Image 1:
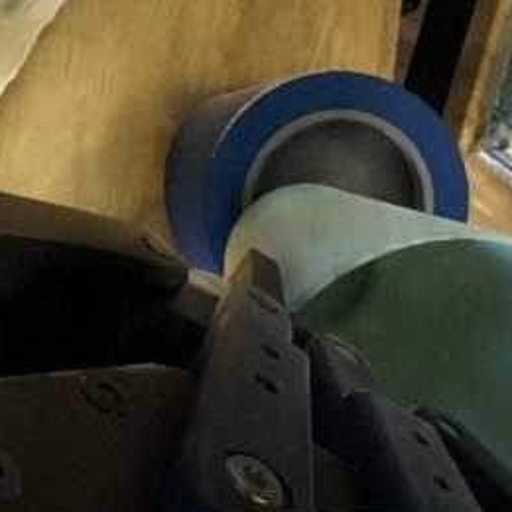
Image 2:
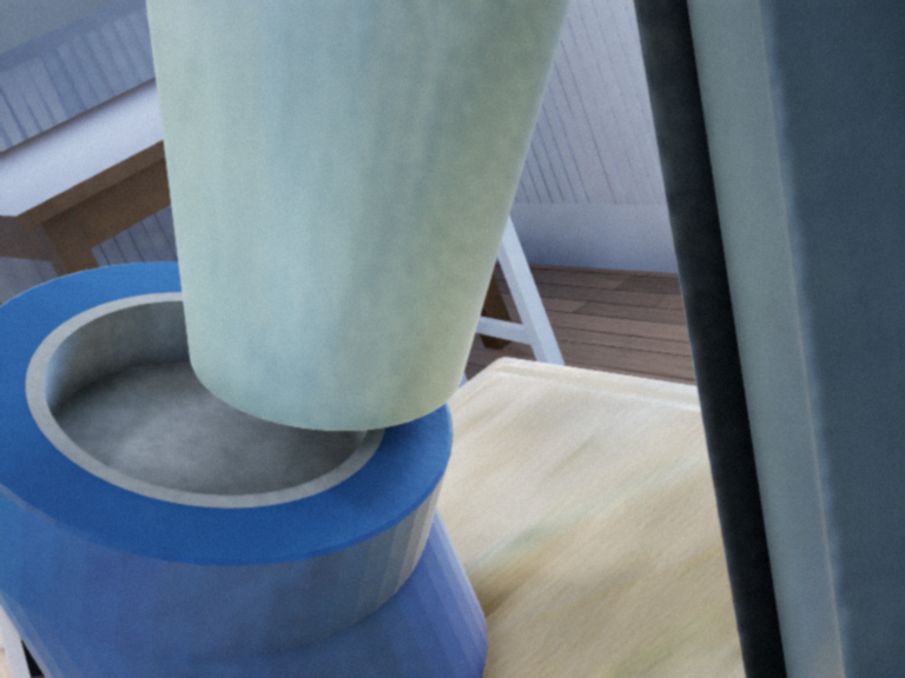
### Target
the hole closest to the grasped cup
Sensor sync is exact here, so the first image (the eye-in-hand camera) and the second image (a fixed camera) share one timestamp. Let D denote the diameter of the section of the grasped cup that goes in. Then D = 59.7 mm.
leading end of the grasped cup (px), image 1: [301, 258]
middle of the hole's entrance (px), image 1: [339, 205]
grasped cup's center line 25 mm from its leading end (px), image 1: [317, 280]
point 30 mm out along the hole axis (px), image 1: [350, 224]
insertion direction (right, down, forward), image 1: [-0.12, -0.09, 0.99]
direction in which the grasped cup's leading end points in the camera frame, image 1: [-0.26, -0.12, 0.96]
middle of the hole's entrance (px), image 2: [212, 388]
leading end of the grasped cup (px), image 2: [327, 363]
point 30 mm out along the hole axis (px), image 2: [231, 262]
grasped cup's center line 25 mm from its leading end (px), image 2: [336, 252]
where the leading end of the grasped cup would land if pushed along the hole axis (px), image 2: [322, 388]
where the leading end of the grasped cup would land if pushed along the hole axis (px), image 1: [300, 253]

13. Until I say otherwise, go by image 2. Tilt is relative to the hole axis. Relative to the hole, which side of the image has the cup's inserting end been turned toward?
Right

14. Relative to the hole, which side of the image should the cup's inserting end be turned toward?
Left

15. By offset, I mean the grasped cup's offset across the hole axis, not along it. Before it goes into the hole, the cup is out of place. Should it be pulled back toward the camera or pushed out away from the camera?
Pulled back

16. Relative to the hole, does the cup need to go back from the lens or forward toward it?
Forward toward the lens, 6 mm.

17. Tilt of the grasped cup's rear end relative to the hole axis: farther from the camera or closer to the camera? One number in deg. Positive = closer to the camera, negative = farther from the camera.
-6

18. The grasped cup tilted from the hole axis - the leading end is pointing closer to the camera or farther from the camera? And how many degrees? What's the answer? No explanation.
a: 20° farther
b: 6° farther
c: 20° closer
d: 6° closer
d

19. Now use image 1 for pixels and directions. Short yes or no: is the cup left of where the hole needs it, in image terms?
Yes

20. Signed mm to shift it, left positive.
-15 mm

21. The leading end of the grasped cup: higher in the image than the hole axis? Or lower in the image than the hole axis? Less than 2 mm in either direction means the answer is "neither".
lower
